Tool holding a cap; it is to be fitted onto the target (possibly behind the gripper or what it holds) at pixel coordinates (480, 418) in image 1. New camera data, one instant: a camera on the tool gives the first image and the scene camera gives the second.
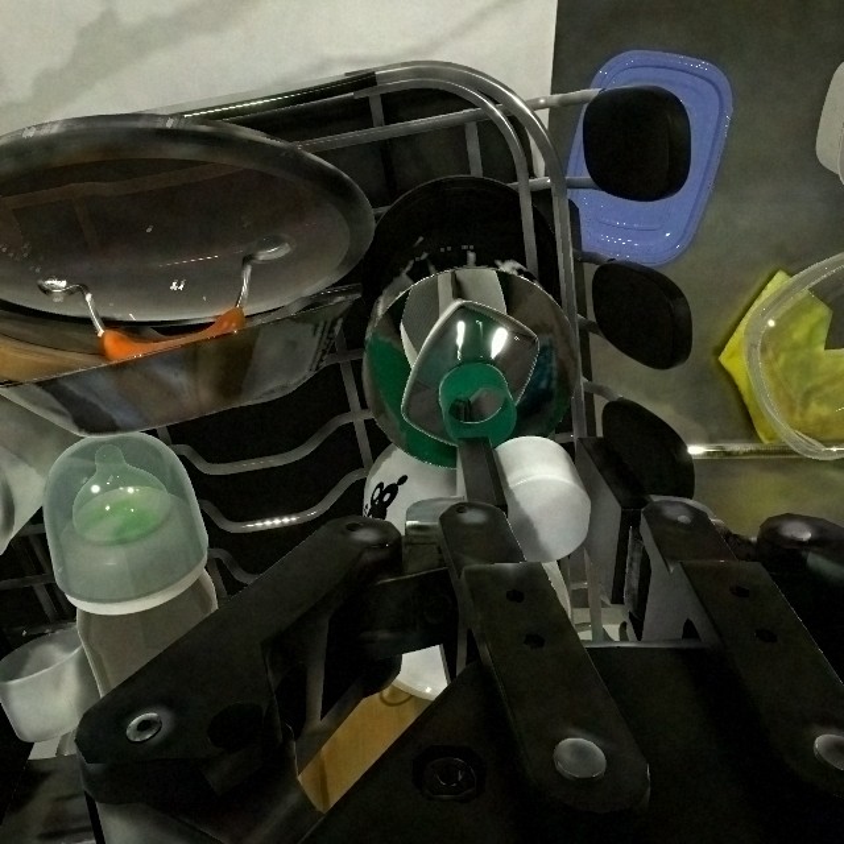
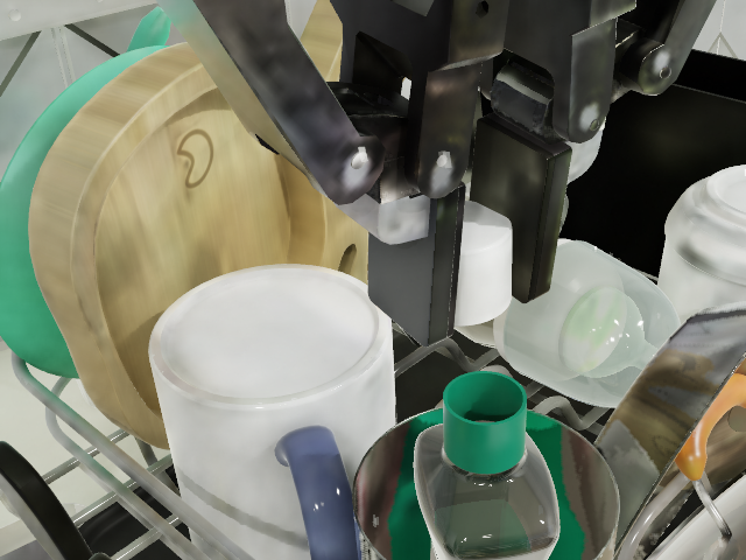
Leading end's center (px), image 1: (526,479)
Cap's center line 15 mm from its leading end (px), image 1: (538,514)
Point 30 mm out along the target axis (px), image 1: (494,471)
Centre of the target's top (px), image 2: (484,396)
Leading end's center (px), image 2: (458,296)
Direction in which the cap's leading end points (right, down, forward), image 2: [0.06, 0.84, 0.53]
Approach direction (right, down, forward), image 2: [0.05, 0.84, 0.54]
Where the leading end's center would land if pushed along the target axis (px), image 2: (457,406)
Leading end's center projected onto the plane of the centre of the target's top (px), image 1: (506,422)

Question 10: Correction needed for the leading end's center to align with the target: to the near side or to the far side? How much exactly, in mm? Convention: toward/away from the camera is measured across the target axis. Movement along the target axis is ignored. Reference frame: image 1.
Near side, 3.5 mm

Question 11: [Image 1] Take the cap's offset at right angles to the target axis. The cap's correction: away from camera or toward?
Toward the camera.

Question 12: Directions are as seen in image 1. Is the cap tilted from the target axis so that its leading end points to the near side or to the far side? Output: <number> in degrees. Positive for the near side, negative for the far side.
1

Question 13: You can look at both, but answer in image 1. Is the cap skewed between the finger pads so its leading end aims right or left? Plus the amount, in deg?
Left, 1°

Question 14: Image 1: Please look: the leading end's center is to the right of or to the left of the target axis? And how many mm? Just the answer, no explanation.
Right, 6.5 mm

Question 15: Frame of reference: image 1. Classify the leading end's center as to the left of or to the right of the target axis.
Right

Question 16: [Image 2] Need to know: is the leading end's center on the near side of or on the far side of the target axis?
Near side

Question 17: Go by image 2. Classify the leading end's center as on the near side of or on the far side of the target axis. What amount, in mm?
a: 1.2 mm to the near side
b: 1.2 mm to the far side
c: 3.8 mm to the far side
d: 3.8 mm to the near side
d
